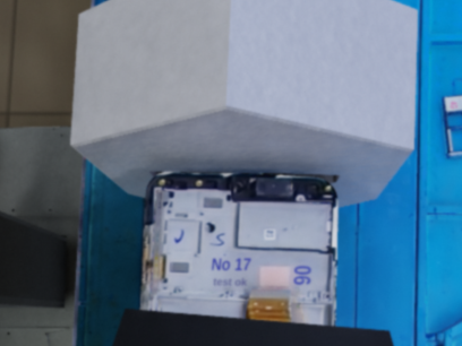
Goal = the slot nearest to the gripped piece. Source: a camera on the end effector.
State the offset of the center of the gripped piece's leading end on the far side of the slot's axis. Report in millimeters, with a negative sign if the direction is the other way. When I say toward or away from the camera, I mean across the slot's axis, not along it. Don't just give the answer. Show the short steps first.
Leading end at (242, 174), slot at (243, 176)
Gap along the axis ≈ 3.9 mm
Pushed straight in, it lands at (242, 164)
Its miss has a component of 12.0 px closer to the camera
Scale that way ≈ 0.71 px/mm
Offset = 12.0 / 0.71 = 16.9 mm
=> -16.9
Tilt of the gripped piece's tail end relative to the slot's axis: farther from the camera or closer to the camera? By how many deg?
0°
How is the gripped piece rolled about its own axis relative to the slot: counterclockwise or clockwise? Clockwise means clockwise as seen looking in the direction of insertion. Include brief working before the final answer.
Across its leading end, its midline runs from (161, 171) to (323, 177)
Matched to the slot, that would run from (162, 173) to (324, 175)
So it's rolled about 5° clockwise
=> clockwise
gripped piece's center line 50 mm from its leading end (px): (236, 301)
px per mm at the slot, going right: 2.4
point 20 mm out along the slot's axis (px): (241, 223)
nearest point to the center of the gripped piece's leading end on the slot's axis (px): (243, 185)
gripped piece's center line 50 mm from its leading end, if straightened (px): (236, 301)
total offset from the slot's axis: 16.9 mm
